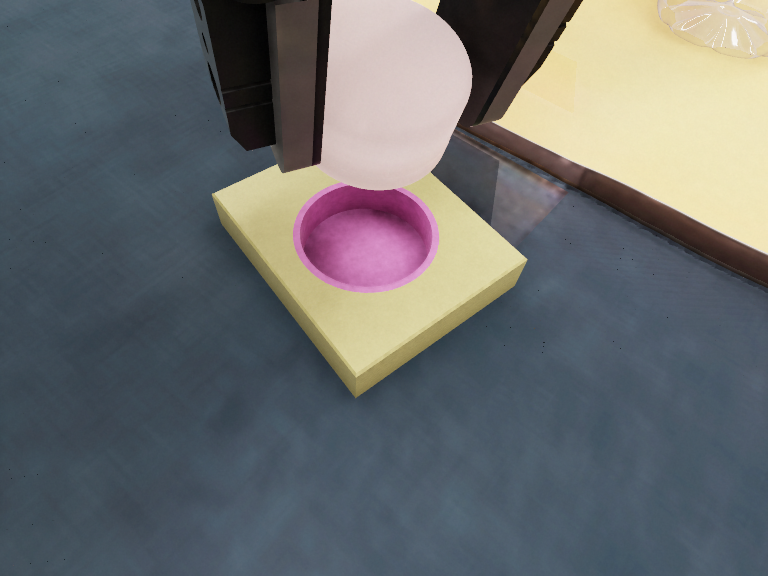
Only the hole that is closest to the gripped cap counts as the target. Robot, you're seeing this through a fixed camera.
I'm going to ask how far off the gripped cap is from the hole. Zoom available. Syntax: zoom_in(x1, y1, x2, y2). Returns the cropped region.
zoom_in(180, 20, 540, 380)
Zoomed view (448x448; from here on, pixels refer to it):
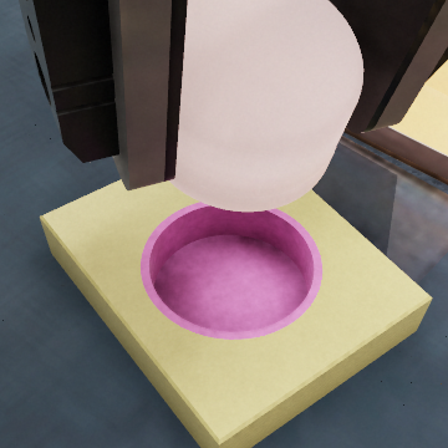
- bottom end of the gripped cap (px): (238, 125)
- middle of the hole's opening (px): (232, 263)
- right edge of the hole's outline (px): (314, 266)
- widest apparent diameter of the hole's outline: 165 px
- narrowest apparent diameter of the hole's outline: 127 px
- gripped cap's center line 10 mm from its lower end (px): (248, 83)
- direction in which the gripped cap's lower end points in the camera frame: [-0.17, 0.32, 0.93]
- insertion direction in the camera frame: [-0.06, 0.55, 0.83]
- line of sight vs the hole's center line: 39.7 degrees
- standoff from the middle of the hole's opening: 34.5 mm
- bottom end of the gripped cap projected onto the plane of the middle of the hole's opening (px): (232, 261)
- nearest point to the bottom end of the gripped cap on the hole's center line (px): (237, 127)
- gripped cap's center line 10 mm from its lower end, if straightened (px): (240, 70)

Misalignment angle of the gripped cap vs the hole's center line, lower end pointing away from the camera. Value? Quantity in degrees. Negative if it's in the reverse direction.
+14.2

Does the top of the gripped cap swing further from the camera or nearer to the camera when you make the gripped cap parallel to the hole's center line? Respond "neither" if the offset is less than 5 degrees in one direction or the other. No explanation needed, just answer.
further

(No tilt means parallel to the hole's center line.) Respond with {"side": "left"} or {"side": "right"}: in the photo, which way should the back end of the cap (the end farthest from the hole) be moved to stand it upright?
{"side": "left"}

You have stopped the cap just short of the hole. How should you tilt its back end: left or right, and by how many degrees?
Left, 7.0°

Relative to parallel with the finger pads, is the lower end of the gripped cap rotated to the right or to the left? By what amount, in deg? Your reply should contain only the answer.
0.0 degrees
